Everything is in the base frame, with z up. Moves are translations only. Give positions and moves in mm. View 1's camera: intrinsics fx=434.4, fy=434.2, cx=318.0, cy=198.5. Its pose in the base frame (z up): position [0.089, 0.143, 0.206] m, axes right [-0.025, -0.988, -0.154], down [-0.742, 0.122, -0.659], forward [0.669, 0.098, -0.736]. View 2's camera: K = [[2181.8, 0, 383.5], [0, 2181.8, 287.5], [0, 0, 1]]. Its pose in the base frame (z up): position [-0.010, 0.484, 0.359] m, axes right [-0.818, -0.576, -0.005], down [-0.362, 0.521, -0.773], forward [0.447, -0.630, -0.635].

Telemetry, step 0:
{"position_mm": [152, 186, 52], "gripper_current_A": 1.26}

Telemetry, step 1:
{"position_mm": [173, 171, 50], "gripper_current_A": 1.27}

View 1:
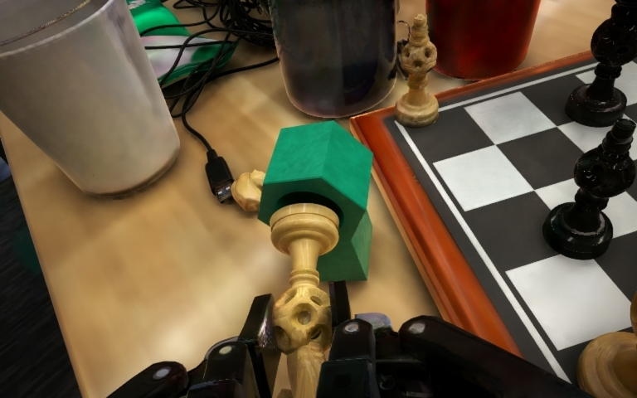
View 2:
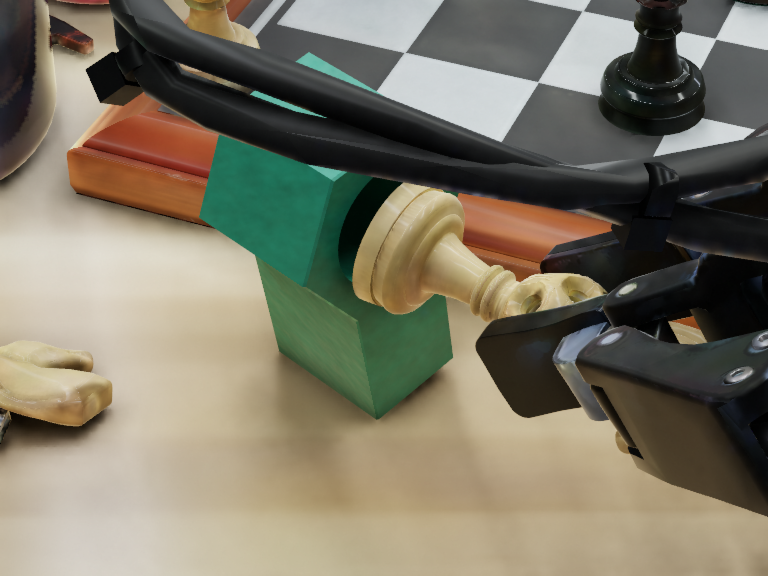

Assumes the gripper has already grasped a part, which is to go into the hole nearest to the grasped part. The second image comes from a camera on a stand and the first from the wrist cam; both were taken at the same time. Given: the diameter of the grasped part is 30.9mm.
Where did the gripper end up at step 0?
[152, 186, 52]
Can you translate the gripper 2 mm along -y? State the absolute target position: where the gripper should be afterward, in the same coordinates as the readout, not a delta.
[173, 169, 50]
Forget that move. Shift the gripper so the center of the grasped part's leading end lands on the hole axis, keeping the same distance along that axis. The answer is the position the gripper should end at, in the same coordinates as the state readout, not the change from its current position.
[173, 169, 52]
